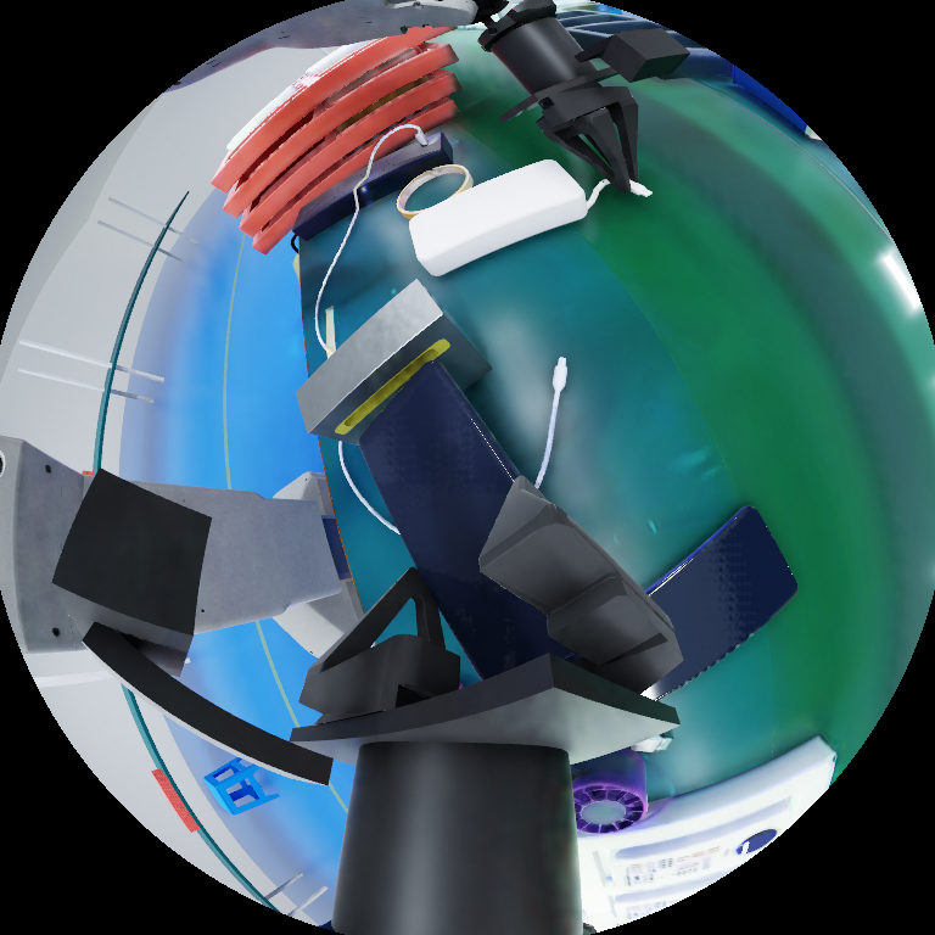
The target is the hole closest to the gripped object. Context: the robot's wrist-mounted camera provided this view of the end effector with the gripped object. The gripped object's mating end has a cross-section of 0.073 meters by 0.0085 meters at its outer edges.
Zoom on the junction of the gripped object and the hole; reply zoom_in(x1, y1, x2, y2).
zoom_in(80, 270, 570, 760)
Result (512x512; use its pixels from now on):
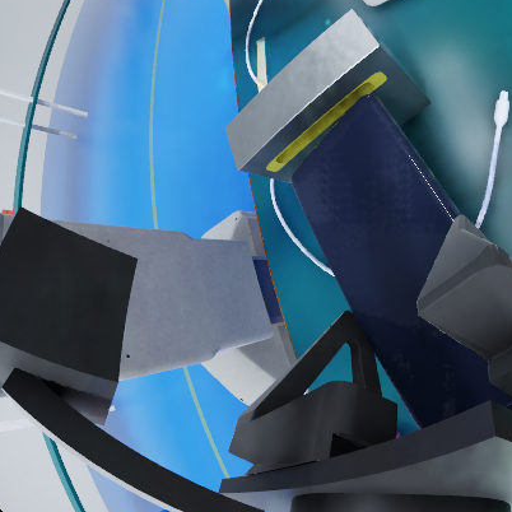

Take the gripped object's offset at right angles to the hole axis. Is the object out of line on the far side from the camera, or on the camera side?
On the far side from the camera, 2.9 mm.

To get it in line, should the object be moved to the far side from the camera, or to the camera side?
To the camera side, 2.9 mm.

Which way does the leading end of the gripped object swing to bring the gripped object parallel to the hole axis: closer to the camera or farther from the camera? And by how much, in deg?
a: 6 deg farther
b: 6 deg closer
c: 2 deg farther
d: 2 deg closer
b

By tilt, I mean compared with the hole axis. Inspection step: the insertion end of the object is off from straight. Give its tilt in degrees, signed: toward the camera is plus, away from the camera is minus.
-6°

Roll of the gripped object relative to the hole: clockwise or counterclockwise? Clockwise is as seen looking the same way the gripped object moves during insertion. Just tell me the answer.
counterclockwise

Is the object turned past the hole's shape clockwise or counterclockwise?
counterclockwise

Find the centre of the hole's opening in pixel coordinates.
(322, 124)

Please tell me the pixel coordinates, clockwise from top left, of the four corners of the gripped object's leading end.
(363, 91), (372, 96), (299, 176), (289, 174)

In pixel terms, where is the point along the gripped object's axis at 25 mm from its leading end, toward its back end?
(346, 168)

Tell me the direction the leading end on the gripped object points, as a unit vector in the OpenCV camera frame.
[-0.49, -0.78, 0.39]

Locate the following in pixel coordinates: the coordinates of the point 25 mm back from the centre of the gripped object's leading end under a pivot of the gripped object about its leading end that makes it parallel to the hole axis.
(345, 171)

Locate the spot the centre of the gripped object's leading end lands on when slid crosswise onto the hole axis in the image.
(326, 134)

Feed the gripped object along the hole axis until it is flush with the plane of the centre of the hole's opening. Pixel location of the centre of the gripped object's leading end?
(323, 127)
